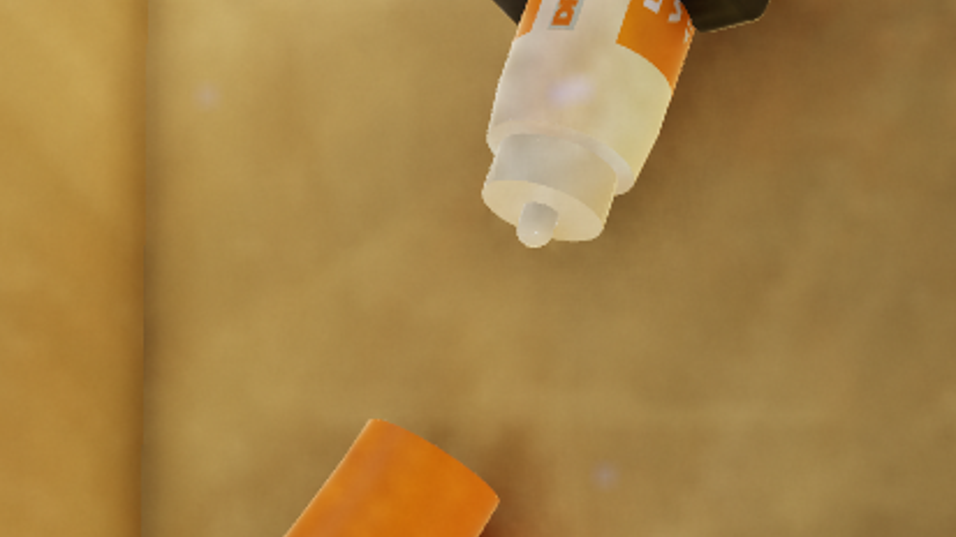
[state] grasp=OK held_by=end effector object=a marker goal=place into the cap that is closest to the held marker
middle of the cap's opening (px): (433, 461)
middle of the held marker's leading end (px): (529, 245)
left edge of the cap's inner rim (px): (375, 424)
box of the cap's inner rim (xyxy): [375, 423, 492, 500]
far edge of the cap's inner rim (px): (426, 471)
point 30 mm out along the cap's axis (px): (590, 219)
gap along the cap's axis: 23.1 mm
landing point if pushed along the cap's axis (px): (406, 435)
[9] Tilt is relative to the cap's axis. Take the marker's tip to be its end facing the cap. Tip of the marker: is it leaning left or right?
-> Right.
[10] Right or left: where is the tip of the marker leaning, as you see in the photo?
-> right
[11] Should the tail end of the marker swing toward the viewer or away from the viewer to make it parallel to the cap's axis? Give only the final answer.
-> toward
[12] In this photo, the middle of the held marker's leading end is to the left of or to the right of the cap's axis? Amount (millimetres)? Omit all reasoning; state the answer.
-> left, 3.7 mm
